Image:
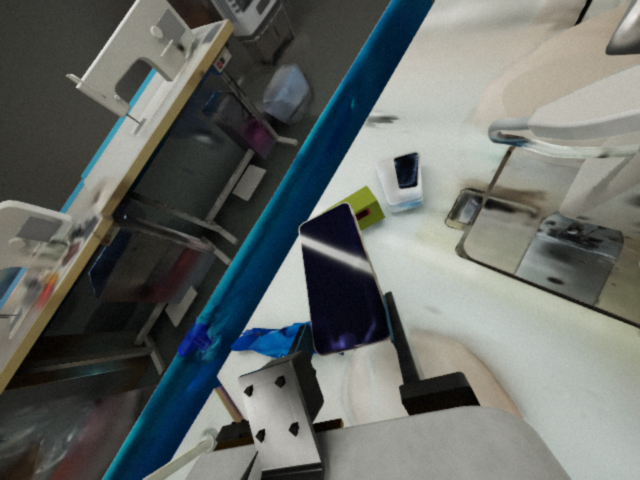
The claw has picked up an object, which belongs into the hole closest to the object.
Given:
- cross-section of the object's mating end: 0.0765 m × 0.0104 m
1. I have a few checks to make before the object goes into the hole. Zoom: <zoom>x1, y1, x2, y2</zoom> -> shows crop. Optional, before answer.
<zoom>160, 160, 460, 460</zoom>
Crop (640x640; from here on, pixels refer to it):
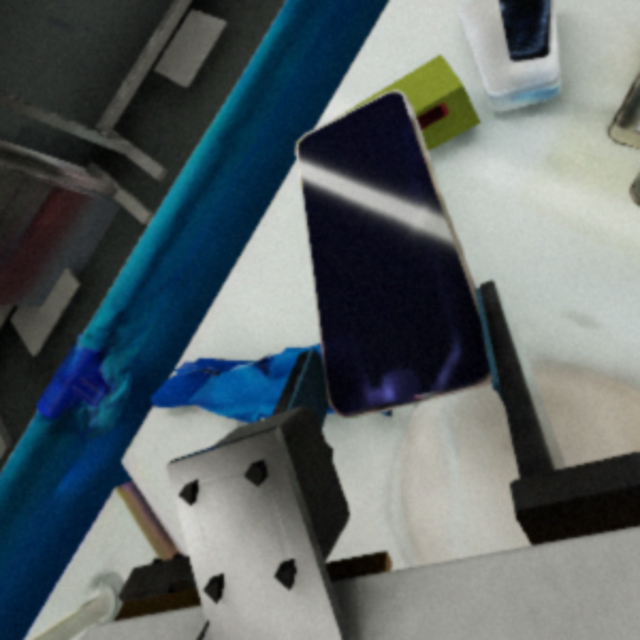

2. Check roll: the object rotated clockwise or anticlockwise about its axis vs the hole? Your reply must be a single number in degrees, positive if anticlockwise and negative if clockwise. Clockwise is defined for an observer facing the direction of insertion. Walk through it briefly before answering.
Across its leading end, its midline runs from [303, 139] to [397, 92]
Matched to the hole, that would run from [303, 139] to [397, 92]
So it's rolled about 0°
Answer: 0

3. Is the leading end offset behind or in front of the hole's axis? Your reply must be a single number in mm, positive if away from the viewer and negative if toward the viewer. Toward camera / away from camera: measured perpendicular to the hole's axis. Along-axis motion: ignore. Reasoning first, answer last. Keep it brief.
Leading end at [348, 116], hole at [393, 138]
Gap along the axis ≈ 14.8 mm
Pushed straight in, it lands at [344, 103]
Its miss has a component of 50.5 px toward the viewer
Scale that way ≈ 1.15 px/mm
Offset = 50.5 / 1.15 = 43.9 mm
Answer: -43.9

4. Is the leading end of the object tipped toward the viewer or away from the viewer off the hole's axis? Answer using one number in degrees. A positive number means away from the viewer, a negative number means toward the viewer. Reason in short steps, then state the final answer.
Leading end at [348, 116]
50 mm back along its center line: [364, 183]
If it were straight, that would be at [366, 172]
The difference has a component of 11.3 px away from the viewer
At about 1.28 px/mm, that's 11.3 / 1.28 = 8.8 mm
Its rear end leans asin(8.8 / 50) = 10° that way, so its leading end points toward the viewer
Answer: -10

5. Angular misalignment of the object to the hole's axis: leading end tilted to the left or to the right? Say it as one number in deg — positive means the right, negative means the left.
4

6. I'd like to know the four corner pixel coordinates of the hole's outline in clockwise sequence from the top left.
[342, 160], [439, 104], [445, 115], [350, 169]

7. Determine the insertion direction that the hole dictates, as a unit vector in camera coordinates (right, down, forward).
[-0.18, -0.68, 0.71]

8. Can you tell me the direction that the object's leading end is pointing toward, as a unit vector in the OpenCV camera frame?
[-0.16, -0.81, 0.57]
